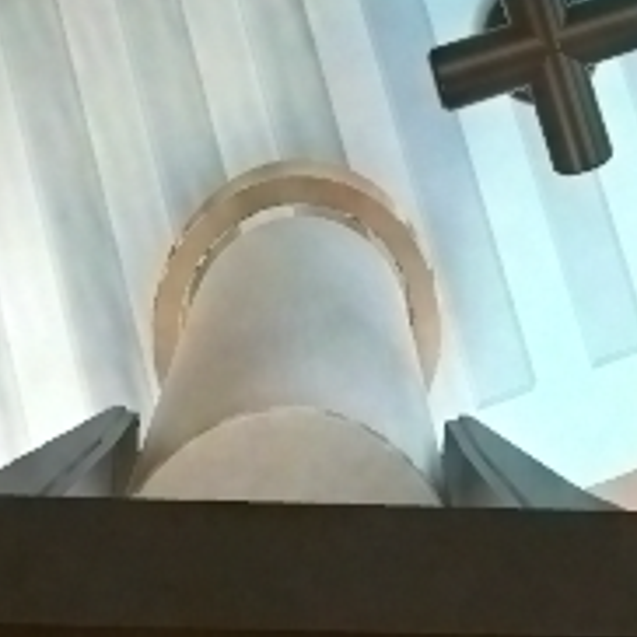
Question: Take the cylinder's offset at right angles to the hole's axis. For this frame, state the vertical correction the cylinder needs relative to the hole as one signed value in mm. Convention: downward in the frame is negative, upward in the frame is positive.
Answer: -2.0 mm
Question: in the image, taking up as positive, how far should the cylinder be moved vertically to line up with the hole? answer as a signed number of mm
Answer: -2.0 mm
